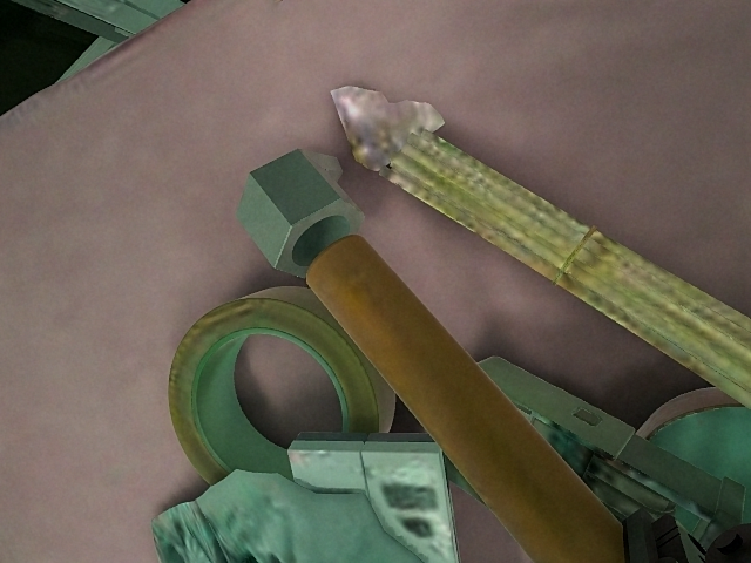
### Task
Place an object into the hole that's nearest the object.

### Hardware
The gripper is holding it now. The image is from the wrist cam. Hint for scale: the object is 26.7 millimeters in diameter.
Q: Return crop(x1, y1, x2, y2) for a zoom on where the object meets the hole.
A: crop(180, 160, 530, 510)
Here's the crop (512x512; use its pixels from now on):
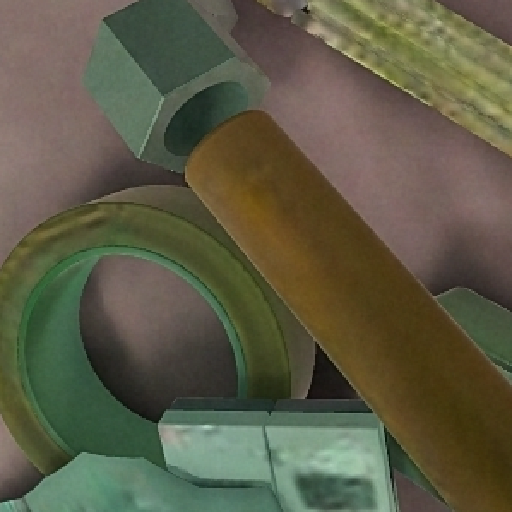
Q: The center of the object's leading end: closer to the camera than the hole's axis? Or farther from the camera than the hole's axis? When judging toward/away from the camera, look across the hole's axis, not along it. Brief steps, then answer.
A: Leading end at (225, 144), hole at (207, 119)
Gap along the axis ≈ 16.0 mm
Pushed straight in, it lands at (191, 102)
Its miss has a component of 23.7 px closer to the camera
Scale that way ≈ 2.0 px/mm
Offset = 23.7 / 2.0 = 11.8 mm
Answer: Closer
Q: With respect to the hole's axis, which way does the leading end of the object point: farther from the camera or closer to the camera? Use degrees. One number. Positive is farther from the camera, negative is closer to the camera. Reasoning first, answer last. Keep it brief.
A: If it were straight, the object would be seen about 61° from end-on
It's seen about 66° from end-on
Its tail end leans 66 - 61 = 5° farther from the camera, so its leading end points closer to the camera
Answer: -5
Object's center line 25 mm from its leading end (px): (287, 217)
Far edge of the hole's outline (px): (222, 139)
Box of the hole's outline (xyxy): [163, 81, 248, 156]
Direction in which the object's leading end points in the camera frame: [-0.62, -0.71, 0.32]
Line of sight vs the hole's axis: 59 degrees
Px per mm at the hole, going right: 3.7
